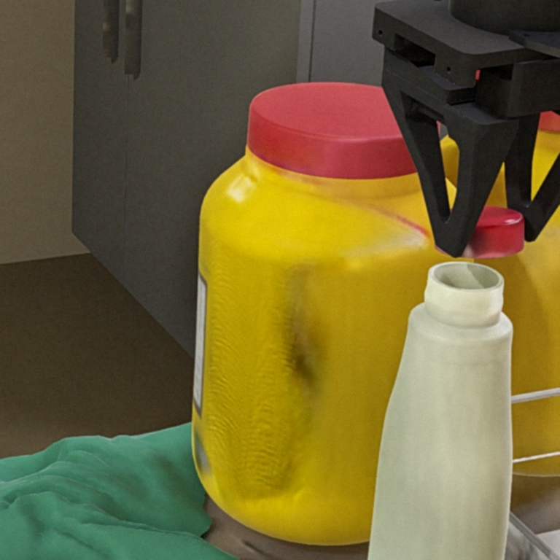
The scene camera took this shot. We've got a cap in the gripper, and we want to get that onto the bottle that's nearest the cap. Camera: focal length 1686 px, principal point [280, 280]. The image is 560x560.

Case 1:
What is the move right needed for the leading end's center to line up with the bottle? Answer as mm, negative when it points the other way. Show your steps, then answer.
Leading end at [479, 246], bottle at [466, 275]
Gap along the axis ≈ 16.3 mm
Pushed straight on, it lands at [475, 281]
Its miss has a component of 9.4 px right
Scale that way ≈ 2.32 px/mm
Offset = 9.4 / 2.32 = 4.1 mm
Answer: -4.1
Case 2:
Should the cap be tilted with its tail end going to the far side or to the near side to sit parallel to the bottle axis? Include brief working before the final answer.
Leading end at [479, 246]
10 mm back along its center line: [479, 224]
If it were straight, that would be at [481, 224]
The difference has a component of 0.8 px to the far side
At about 0.84 px/mm, that's 0.8 / 0.84 = 1.0 mm
Its tail end leans asin(1.0 / 10) = 6° that way, so its leading end points to the near side
Answer: near side
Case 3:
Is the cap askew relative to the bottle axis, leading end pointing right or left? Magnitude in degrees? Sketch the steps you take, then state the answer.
Leading end at [479, 246]
10 mm back along its center line: [479, 224]
If it were straight, that would be at [481, 224]
The difference has a component of 2.5 px left
At about 2.36 px/mm, that's 2.5 / 2.36 = 1.1 mm
Its tail end leans asin(1.1 / 10) = 6° that way, so its leading end points right
Answer: 6 degrees right
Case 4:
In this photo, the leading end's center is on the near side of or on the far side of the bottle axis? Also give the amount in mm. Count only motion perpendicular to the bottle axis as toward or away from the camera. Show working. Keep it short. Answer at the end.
Leading end at [479, 246], bottle at [466, 275]
Gap along the axis ≈ 16.3 mm
Pushed straight on, it lands at [475, 281]
Its miss has a component of 4.5 px to the near side
Scale that way ≈ 0.89 px/mm
Offset = 4.5 / 0.89 = 5.1 mm
Answer: 5.1 mm to the near side
